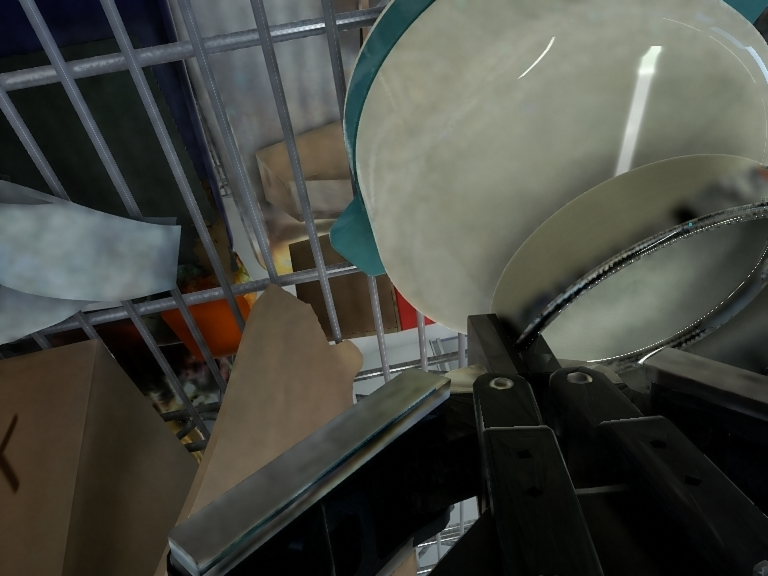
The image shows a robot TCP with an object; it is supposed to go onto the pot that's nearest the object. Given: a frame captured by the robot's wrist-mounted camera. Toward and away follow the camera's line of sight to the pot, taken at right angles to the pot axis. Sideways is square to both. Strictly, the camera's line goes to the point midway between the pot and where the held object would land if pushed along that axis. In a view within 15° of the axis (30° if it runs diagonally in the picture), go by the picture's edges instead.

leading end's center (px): [632, 276]
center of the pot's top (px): [588, 223]
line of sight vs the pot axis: 50°
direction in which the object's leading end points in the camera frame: [-0.19, -0.72, 0.67]

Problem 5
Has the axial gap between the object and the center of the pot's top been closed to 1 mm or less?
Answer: no
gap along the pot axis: 12 mm
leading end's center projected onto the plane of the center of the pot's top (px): [615, 249]

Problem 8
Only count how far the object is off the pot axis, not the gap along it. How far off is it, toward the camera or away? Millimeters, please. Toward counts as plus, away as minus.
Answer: -17 mm

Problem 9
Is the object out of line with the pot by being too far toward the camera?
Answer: No

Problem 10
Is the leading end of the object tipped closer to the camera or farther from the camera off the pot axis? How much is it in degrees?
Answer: 0°
